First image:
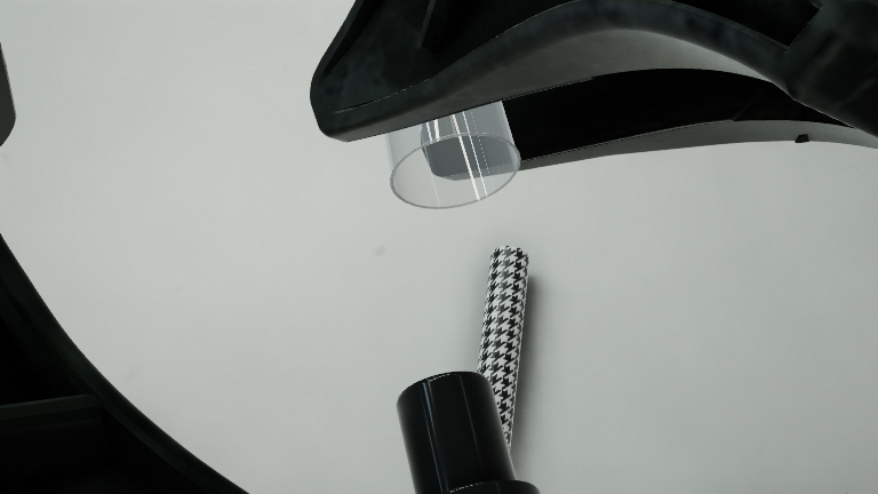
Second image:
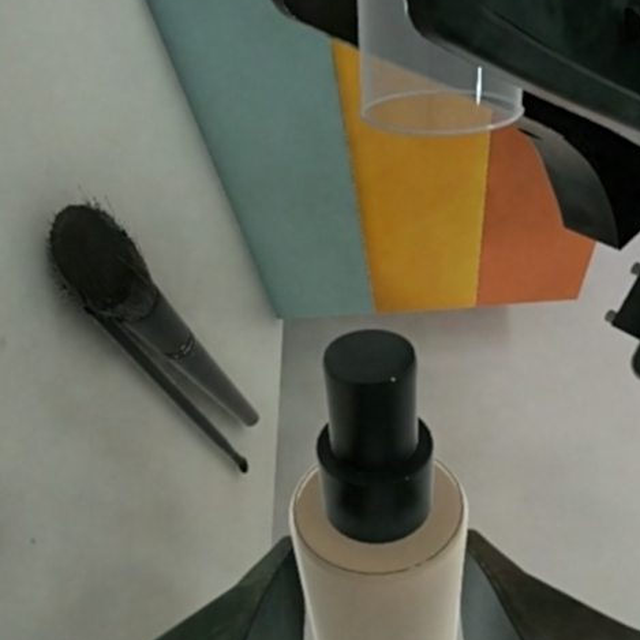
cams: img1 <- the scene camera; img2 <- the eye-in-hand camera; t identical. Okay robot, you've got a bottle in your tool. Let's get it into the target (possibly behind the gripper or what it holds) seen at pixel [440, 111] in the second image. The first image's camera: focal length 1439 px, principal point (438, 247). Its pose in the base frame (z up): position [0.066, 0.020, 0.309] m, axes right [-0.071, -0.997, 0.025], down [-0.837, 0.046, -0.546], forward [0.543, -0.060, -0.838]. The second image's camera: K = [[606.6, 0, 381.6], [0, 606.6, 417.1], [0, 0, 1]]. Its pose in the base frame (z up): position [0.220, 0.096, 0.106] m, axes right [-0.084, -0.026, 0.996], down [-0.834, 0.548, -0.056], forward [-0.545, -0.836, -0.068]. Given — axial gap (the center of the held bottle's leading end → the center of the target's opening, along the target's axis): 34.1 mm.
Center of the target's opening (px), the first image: (455, 173)
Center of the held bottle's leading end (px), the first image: (442, 390)
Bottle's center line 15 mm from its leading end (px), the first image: (462, 474)
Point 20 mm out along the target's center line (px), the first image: (479, 274)
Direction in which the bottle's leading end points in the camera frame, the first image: [-0.22, -0.85, 0.48]
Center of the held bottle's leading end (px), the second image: (369, 352)
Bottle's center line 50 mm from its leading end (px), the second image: (380, 537)
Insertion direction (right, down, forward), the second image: [-0.04, -0.76, -0.64]
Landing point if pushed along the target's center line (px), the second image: (355, 132)
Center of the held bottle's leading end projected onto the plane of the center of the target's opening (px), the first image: (405, 215)
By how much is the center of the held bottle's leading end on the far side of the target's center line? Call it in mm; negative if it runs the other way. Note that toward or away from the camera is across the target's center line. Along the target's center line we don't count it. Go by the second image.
-9
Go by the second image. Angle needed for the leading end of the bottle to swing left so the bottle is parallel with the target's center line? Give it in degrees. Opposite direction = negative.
0
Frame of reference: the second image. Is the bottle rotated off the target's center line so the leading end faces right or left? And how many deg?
0°
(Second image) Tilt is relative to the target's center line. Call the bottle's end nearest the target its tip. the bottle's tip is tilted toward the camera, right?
yes
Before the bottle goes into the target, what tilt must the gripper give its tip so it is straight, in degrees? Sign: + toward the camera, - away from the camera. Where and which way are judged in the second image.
-2°
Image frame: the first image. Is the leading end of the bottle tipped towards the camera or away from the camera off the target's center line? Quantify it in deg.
0°
